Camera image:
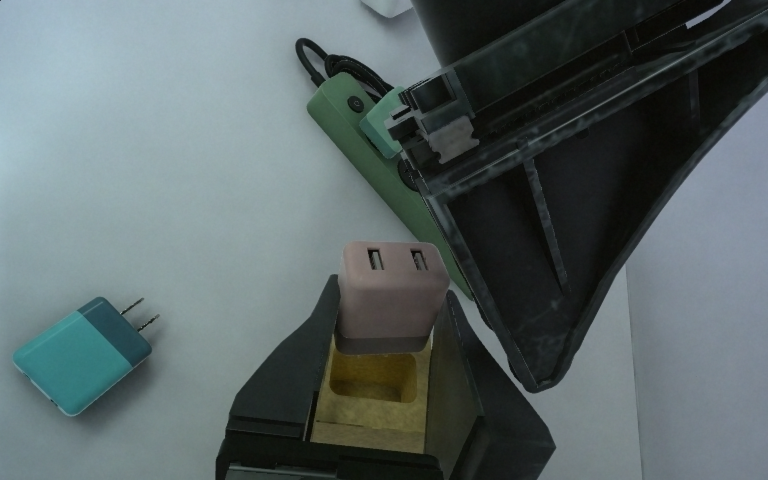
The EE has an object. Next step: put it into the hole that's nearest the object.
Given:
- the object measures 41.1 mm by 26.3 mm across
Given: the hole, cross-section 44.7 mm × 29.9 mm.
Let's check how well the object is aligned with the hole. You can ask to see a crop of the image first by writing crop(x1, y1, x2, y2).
crop(220, 190, 510, 480)
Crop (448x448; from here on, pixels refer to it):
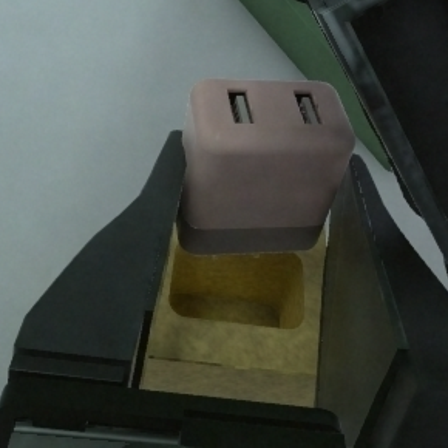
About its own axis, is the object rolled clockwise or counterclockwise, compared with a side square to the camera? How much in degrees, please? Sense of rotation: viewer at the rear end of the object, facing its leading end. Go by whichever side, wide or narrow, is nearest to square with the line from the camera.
22.1° counterclockwise
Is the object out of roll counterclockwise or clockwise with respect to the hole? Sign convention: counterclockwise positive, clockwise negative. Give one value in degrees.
11.4
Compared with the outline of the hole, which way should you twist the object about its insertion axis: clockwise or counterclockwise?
Twist it clockwise.
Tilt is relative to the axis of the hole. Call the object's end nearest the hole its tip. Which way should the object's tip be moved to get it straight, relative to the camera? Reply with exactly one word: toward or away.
away
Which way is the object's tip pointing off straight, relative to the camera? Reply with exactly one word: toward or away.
toward
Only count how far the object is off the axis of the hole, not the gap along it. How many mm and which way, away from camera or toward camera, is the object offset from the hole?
4.0 mm toward the camera.
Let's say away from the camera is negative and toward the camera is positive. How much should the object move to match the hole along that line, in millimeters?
-4.0 mm
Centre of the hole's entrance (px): (238, 281)
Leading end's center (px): (234, 253)
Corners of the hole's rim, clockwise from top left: (176, 234), (302, 251), (305, 331), (166, 314)
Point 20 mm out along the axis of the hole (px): (250, 246)
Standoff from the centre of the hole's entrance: 19.8 mm
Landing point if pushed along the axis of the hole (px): (223, 287)
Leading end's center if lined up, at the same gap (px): (249, 247)
